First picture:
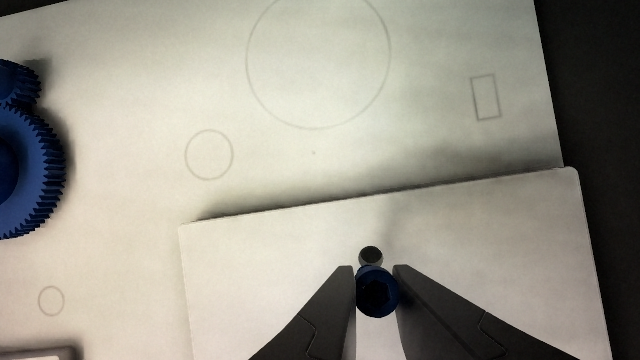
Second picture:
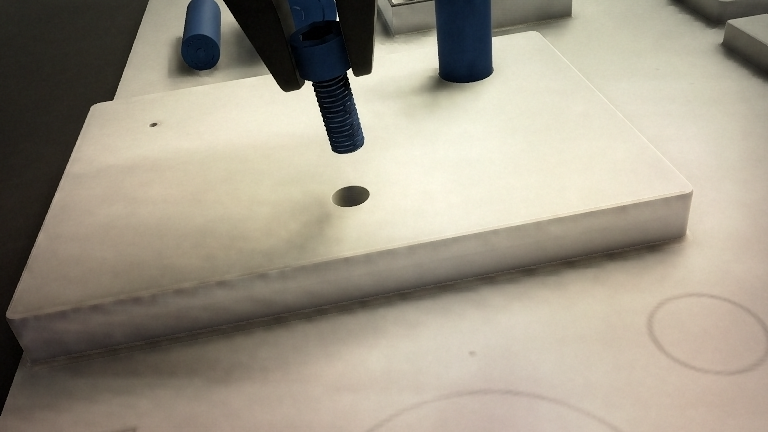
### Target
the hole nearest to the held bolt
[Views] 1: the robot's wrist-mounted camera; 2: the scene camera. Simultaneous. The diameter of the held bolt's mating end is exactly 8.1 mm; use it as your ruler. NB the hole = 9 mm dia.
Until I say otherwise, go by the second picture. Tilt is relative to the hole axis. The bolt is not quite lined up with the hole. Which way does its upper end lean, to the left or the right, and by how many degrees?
To the left, 6.0°

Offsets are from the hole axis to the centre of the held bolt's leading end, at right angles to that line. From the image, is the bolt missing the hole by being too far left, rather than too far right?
No

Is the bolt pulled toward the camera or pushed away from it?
pushed

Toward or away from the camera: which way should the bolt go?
Toward the camera

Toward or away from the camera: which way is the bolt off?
Away from the camera

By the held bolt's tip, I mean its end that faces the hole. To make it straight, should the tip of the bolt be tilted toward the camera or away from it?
The tip should be tilted 3.1° toward the camera.

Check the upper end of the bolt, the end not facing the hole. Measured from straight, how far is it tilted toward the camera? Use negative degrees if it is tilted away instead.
3.1°

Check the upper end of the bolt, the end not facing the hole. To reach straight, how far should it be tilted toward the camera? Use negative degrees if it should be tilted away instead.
-3.1°
